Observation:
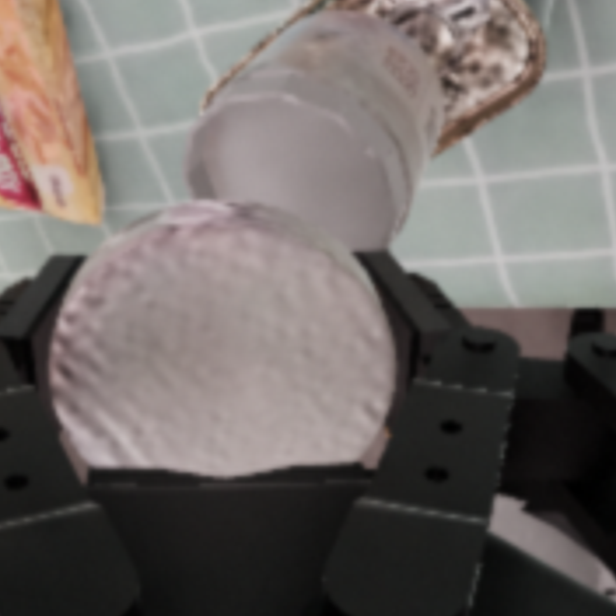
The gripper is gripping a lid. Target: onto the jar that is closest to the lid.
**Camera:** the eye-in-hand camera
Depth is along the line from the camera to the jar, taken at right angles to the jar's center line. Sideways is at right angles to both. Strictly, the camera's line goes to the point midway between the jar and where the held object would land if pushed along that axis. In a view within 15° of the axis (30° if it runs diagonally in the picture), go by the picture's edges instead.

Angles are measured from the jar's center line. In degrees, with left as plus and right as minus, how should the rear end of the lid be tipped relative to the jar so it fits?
+16°
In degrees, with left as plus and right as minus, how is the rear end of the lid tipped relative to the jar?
-16°
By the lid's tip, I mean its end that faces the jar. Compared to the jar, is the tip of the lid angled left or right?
Left.
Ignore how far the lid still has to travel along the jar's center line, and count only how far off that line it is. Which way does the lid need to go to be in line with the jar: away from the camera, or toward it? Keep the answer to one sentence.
It needs to go away from the camera.
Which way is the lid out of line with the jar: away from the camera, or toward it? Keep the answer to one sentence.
It is out of line toward the camera.
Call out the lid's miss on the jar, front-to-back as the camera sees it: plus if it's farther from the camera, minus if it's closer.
-4 mm
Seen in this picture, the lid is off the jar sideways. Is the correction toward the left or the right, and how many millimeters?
Toward the left, 6 mm
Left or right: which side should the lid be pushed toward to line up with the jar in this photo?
left
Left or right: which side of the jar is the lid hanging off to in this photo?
right
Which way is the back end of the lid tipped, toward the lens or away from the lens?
Toward the lens
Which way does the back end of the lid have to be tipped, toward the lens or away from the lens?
Away from the lens
